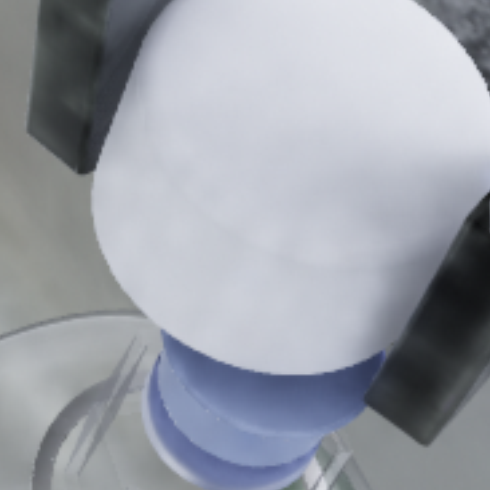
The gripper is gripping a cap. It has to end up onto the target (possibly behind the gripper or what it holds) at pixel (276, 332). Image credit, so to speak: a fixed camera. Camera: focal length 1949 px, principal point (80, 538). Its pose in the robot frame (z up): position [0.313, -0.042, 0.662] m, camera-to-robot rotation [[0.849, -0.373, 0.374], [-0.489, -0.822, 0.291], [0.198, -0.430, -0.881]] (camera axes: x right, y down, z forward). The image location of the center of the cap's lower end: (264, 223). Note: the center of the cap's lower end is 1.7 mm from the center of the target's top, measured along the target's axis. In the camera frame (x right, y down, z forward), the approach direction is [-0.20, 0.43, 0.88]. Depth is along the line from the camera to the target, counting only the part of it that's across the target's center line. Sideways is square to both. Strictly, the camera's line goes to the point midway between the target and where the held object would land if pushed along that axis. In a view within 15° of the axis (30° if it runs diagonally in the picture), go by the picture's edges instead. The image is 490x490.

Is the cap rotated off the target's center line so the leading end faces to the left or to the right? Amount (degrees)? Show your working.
Leading end at (264, 223)
10 mm back along its center line: (297, 155)
If it were straight, that would be at (297, 156)
The difference has a component of 0.1 px to the left
At about 11.68 px/mm, that's 0.1 / 11.68 = 0.0 mm
Its back end leans asin(0.0 / 10) = 0° that way
Answer: 0°
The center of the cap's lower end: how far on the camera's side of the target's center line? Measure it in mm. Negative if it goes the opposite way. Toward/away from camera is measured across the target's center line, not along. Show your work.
Leading end at (264, 223), target at (276, 332)
Gap along the axis ≈ 1.7 mm
Pushed straight on, it lands at (259, 234)
Its miss has a component of 79.4 px further from the camera
Scale that way ≈ 8.97 px/mm
Offset = 79.4 / 8.97 = 8.9 mm
Answer: -8.9
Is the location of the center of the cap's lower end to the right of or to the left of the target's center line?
left
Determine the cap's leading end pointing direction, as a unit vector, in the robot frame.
[-0.01, -0.01, -1.00]
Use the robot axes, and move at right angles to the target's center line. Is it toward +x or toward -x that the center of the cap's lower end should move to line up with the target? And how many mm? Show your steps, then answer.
Move to the right ≈ 5.4 mm, along [0.57, -0.82, 0.00]
Move further from the camera ≈ -8.9 mm, along [0.82, 0.57, 0.00]
x: 5.4 × 0.57 + -8.9 × 0.82 = -4.2 mm
Answer: 4.2 mm -x
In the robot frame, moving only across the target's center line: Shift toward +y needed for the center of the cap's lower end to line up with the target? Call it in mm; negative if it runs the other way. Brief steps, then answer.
Move to the right ≈ 5.4 mm, along [0.57, -0.82, 0.00]
Move further from the camera ≈ -8.9 mm, along [0.82, 0.57, 0.00]
y: 5.4 × -0.82 + -8.9 × 0.57 = -9.5 mm
Answer: -9.5
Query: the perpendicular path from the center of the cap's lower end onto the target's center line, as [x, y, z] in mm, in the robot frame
[-4.2, -9.5, 0.0]
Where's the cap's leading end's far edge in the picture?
(326, 105)
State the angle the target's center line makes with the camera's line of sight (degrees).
36
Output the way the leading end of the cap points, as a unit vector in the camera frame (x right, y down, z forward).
[-0.20, 0.44, 0.88]
